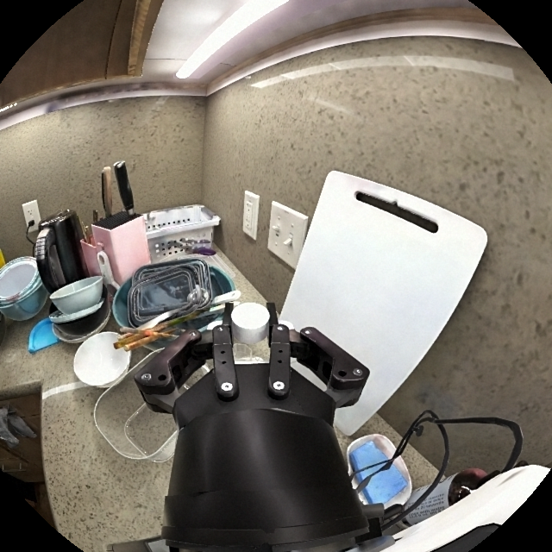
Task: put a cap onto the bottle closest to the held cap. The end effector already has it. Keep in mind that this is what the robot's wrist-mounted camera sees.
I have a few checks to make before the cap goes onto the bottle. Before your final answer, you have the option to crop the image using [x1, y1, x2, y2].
[220, 300, 320, 400]
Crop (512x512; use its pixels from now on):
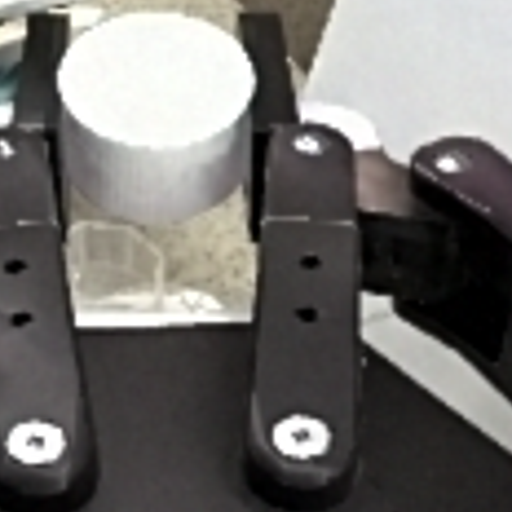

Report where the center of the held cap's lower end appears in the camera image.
[156, 150]

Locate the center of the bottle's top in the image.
[99, 270]

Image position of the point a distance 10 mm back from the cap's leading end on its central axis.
[156, 107]

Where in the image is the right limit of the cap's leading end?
[250, 150]

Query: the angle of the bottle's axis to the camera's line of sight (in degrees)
38

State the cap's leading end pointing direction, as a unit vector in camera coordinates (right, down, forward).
[-0.07, 0.83, 0.56]

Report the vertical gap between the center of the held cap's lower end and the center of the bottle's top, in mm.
34.6

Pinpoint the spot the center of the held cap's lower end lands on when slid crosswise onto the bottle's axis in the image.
[99, 138]

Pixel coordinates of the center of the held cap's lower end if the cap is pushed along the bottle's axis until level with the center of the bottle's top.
[150, 281]

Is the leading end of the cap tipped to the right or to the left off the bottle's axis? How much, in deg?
2 degrees right

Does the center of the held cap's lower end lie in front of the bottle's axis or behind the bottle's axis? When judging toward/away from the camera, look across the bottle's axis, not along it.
in front

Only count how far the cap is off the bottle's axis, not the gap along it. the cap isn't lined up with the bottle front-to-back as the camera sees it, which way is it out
forward, toward the camera
